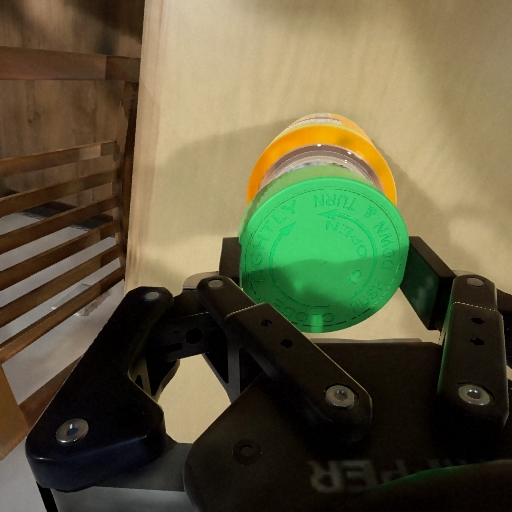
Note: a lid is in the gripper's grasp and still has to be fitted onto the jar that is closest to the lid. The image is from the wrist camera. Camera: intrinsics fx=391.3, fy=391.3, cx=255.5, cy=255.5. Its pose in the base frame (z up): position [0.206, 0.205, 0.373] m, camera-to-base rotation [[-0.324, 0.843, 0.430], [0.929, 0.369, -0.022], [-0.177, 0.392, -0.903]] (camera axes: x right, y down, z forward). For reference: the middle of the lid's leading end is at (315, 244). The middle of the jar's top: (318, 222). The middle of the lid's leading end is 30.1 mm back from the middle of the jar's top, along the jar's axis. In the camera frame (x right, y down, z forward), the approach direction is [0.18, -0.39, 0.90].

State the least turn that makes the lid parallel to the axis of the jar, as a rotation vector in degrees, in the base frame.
[11, 2, 0]
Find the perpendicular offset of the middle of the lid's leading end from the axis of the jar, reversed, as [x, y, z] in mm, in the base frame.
[-0.1, 0.0, 0.0]
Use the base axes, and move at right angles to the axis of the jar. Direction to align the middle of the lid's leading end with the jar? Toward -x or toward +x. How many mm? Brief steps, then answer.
Move to the right ≈ 0.1 mm, along [-0.29, 0.96, 0.00]
Move further from the camera ≈ -0.1 mm, along [0.96, 0.29, 0.00]
x: 0.1 × -0.29 + -0.1 × 0.96 = -0.1 mm
So: 0.1 mm -x
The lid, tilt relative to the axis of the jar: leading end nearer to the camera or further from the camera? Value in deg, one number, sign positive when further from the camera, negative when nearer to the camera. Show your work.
Leading end at (315, 244)
10 mm back along its center line: (319, 253)
If it were straight, that would be at (314, 253)
The difference has a component of 0.5 px further from the camera
At about 2.19 px/mm, that's 0.5 / 2.19 = 0.2 mm
Its rear end leans asin(0.2 / 10) = 1° that way, so its leading end points nearer to the camera
So: -1
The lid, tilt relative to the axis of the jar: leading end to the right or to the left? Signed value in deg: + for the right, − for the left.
-11
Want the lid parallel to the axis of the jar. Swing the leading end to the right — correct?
Yes
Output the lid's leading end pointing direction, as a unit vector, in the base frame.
[0.04, -0.20, -0.98]
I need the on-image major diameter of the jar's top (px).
122
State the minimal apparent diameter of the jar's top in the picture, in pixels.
115
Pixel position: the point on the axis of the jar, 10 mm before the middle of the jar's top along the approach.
(317, 229)
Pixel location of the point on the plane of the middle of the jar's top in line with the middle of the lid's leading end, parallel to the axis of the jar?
(318, 223)
